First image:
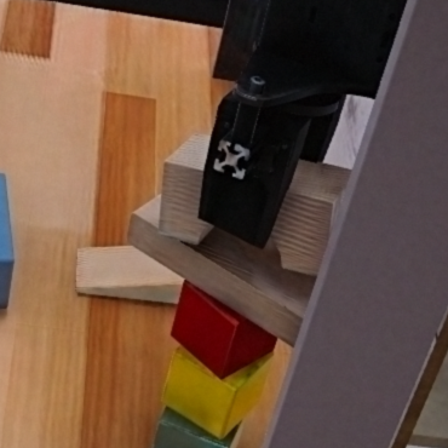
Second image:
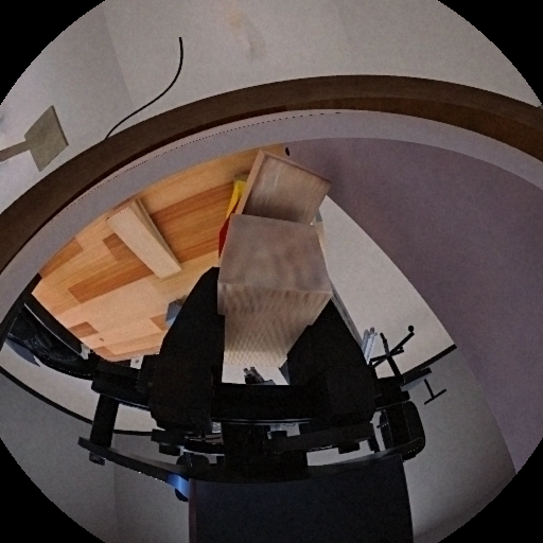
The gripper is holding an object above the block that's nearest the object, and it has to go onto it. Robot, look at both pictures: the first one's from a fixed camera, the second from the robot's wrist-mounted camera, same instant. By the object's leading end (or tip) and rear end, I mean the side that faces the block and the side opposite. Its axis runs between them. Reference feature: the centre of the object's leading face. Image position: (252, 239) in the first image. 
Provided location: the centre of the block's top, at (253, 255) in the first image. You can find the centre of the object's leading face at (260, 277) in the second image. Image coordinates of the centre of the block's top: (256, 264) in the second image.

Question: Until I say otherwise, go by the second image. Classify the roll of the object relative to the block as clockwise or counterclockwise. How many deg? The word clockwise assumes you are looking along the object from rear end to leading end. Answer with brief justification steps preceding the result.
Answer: Across its leading end, its midline runs from (226, 273) to (293, 280)
Matched to the block, that would run from (228, 268) to (290, 285)
So it's rolled about 13° counterclockwise
So: 13° counterclockwise

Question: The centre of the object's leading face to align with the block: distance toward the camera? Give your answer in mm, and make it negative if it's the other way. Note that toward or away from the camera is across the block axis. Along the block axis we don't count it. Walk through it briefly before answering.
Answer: The second image: leading end at (260, 277), block at (256, 264)
The first image: leading end at (252, 239), block at (253, 255)
Let g be the gap along the axis, d the offset away from the second image's camera, and s the offset to the right in the second image
s ≈ 0.3 mm
In the second image it looks 5.8 mm out along the axis: 0.62 g + 0.78 d = 5.8
In the first image it looks 5.3 mm out along the axis: 0.79 g - 0.06 d - 0.62 s = 5.3
Solving: g = 7.1 mm, d = 1.8 mm
So: 1.8

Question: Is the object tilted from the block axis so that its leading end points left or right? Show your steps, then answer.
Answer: Leading end at (260, 277)
20 mm back along its center line: (260, 318)
If it were straight, that would be at (268, 313)
The difference has a component of 9.6 px left
At about 2.75 px/mm, that's 9.6 / 2.75 = 3.5 mm
Its rear end leans asin(3.5 / 20) = 10° that way, so its leading end points right
So: right

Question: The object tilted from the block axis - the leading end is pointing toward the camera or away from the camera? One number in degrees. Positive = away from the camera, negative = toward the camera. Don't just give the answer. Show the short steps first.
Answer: If it were straight, the object would be seen about 42° from end-on
It's seen about 50° from end-on
Its rear end leans 50 - 42 = 8° away from the camera, so its leading end points toward the camera
So: -8

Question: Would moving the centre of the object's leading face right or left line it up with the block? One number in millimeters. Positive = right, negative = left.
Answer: -0.3

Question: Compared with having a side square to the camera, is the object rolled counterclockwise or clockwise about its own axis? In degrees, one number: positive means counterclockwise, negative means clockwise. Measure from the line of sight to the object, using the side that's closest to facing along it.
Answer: -8
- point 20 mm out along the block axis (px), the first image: (265, 212)
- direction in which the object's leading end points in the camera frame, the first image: [-0.08, 0.87, 0.49]
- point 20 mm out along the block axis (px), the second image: (264, 296)
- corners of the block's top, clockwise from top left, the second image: (264, 153), (333, 182), (253, 328), (204, 321)
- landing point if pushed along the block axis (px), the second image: (258, 267)
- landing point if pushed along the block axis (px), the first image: (248, 255)

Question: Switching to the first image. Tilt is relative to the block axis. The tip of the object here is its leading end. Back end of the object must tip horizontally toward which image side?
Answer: Right

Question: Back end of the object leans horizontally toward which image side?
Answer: Left
